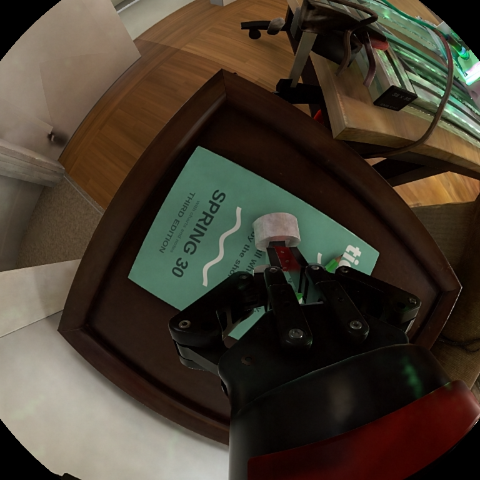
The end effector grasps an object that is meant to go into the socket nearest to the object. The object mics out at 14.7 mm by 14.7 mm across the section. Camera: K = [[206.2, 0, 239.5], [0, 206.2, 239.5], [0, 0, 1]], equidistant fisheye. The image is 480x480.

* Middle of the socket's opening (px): x=278, y=244
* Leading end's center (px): x=278, y=253
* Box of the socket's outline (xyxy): [267, 240, 289, 248]
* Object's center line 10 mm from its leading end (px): x=280, y=260
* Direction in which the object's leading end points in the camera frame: [-0.01, -0.59, 0.81]
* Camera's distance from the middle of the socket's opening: 16.9 cm
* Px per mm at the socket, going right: 1.2
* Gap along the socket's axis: 0.4 cm
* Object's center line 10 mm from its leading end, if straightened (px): x=280, y=264
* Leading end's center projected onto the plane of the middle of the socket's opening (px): x=278, y=248
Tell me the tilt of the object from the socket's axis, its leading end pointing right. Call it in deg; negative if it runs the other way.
-5
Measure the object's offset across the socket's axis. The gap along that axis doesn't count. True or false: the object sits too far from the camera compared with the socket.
True
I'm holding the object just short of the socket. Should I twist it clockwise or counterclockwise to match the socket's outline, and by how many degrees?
Counterclockwise, 11 degrees.
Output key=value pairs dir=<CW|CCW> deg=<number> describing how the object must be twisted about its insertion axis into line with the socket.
dir=CCW deg=11
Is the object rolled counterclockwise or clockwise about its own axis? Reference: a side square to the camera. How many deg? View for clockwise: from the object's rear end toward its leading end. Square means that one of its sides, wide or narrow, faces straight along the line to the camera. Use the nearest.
25° clockwise
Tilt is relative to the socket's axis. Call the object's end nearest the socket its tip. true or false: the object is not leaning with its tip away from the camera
false
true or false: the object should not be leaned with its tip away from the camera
true
